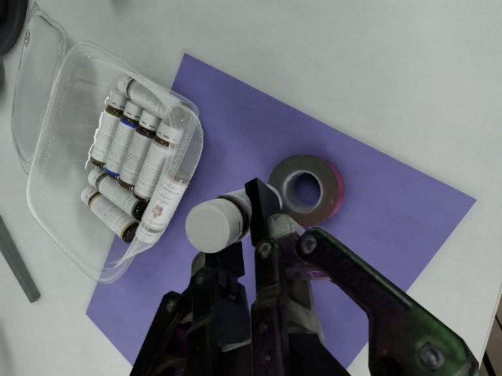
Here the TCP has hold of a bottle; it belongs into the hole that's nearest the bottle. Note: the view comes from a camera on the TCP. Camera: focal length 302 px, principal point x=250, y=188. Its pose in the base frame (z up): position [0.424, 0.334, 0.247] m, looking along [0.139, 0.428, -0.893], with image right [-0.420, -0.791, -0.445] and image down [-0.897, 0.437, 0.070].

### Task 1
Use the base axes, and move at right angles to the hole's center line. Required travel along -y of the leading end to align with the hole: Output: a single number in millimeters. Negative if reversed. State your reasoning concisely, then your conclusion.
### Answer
Move toward the bottom of the picture ≈ -0.2 mm, along [-0.98, 0.19, 0.00]
Move to the far side ≈ -16.1 mm, along [0.19, 0.98, 0.00]
y: -0.2 × 0.19 + -16.1 × 0.98 = -15.8 mm
Final answer: +15.8
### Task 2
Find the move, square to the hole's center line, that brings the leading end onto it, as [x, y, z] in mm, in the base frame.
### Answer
[-2.9, -15.8, 0.0]
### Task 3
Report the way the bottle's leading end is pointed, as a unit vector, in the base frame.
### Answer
[0.07, 0.06, -1.00]
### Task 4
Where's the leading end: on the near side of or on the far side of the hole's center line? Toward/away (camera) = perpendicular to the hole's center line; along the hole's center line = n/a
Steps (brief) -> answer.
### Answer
Leading end at x=266, y=201, hole at x=301, y=191
Gap along the axis ≈ 27.2 mm
Pushed straight in, it lands at x=281, y=197
Its miss has a component of 21.4 px to the far side
Scale that way ≈ 1.33 px/mm
Offset = 21.4 / 1.33 = 16.1 mm
Final answer: Far side
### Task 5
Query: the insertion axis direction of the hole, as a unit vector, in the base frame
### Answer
[0.00, 0.00, -1.00]
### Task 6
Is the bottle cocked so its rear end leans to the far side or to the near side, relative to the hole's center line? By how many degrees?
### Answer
4 deg to the near side
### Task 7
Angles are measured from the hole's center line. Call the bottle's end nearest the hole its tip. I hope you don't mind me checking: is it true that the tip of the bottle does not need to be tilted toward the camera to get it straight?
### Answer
No
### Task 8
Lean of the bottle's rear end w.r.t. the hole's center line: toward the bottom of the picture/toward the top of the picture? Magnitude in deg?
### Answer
3 deg down
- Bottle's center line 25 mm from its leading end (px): x=252, y=207
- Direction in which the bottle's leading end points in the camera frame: [0.37, -0.11, 0.92]
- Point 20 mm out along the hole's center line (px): x=292, y=193
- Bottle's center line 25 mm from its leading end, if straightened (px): x=248, y=205
